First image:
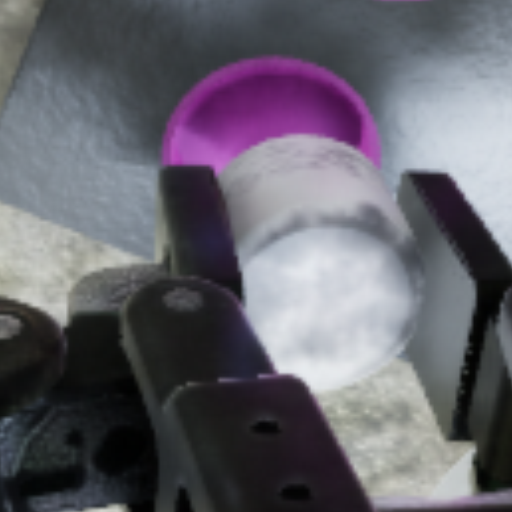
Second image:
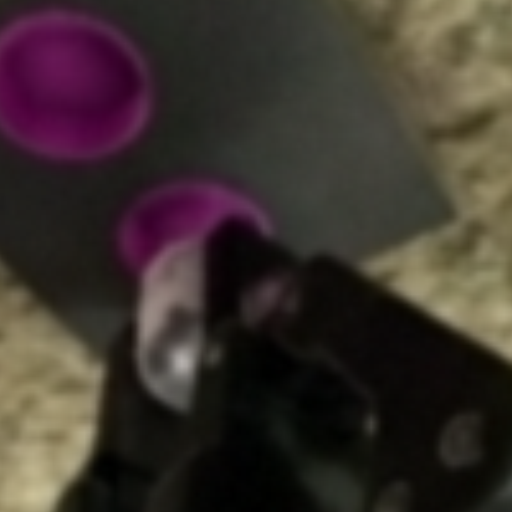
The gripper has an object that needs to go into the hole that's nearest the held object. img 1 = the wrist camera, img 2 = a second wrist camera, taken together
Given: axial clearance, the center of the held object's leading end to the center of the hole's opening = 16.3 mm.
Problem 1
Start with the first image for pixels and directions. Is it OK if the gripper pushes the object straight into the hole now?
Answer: No. Swing the object's tail end 6° left, pivoting on its leading end. Shift the object 3 mm left and 3 mm to the near side. Then guide it straight in.

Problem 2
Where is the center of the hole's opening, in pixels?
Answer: [271, 160]

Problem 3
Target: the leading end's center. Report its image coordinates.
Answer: [296, 227]

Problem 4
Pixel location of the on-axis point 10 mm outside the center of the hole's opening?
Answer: [273, 188]

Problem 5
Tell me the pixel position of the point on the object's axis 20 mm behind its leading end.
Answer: [319, 298]

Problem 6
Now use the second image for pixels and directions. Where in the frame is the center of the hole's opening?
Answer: [194, 243]

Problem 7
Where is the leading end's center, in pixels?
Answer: [211, 292]

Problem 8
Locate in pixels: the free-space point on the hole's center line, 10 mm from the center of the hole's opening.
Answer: [192, 274]

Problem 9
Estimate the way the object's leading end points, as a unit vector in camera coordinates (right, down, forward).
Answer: [-0.04, -0.50, 0.86]

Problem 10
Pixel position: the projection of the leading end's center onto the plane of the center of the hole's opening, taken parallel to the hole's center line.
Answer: [213, 241]

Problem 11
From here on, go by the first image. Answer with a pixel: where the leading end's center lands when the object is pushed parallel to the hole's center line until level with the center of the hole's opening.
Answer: [290, 178]

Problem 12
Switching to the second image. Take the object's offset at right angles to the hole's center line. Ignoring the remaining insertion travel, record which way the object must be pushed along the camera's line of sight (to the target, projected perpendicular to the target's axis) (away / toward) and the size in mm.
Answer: Away, 1 mm

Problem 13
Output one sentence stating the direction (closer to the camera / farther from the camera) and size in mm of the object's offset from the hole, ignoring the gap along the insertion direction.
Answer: The object is 1 mm closer to the camera.

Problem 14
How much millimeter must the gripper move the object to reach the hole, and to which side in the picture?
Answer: 4 mm to the left

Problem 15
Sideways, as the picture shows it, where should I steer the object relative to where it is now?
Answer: Further left
